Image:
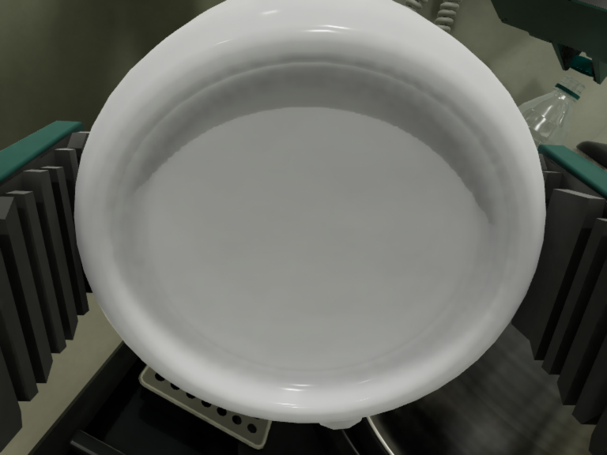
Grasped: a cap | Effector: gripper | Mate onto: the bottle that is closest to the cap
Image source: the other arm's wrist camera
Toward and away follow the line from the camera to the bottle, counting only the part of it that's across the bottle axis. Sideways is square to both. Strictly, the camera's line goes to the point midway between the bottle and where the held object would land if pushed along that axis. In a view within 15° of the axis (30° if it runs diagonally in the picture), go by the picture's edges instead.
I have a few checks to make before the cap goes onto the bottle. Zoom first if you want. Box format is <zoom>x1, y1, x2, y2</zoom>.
<zoom>507, 20, 607, 120</zoom>
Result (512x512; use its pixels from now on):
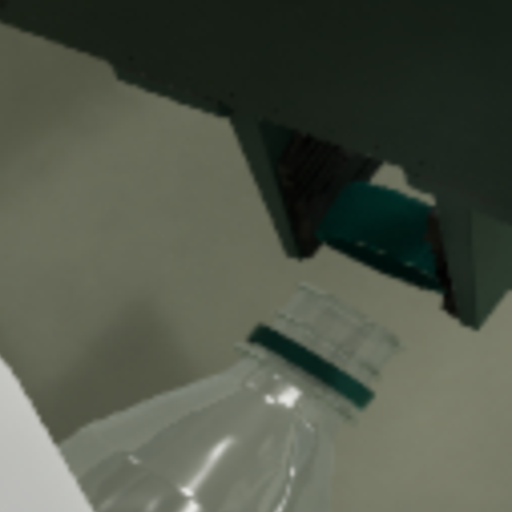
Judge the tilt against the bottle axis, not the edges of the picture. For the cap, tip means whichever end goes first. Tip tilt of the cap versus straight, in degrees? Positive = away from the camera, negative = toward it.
-2°
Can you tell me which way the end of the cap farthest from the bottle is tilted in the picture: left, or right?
Left
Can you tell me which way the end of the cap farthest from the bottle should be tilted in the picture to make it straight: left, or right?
Right
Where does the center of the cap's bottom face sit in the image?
(383, 263)
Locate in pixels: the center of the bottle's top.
(353, 313)
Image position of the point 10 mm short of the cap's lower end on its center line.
(411, 219)
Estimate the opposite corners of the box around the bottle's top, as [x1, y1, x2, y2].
[297, 279, 409, 347]
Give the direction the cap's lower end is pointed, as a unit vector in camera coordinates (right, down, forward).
[-0.41, 0.84, 0.35]
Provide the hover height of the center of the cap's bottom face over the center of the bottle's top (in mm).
11 mm
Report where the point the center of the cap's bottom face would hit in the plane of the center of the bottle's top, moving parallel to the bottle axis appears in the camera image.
(347, 308)
